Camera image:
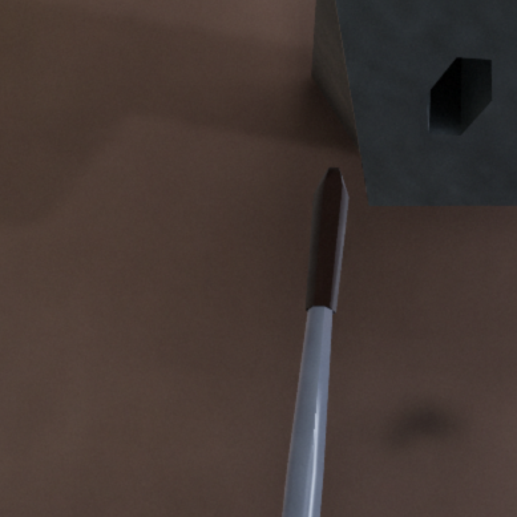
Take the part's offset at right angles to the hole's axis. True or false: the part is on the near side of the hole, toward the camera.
True

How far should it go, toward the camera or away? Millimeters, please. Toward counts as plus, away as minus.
-0.8 mm

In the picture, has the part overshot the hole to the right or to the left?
It has overshot to the left.

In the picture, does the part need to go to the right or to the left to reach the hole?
It needs to go to the right.

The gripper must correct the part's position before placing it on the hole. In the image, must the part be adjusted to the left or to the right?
To the right

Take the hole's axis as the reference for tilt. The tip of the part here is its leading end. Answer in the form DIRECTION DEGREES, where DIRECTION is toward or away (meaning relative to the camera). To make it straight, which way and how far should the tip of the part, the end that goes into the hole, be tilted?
away 21

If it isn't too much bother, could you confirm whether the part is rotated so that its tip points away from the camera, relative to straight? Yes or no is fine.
No

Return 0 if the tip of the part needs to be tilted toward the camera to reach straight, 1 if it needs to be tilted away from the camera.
1
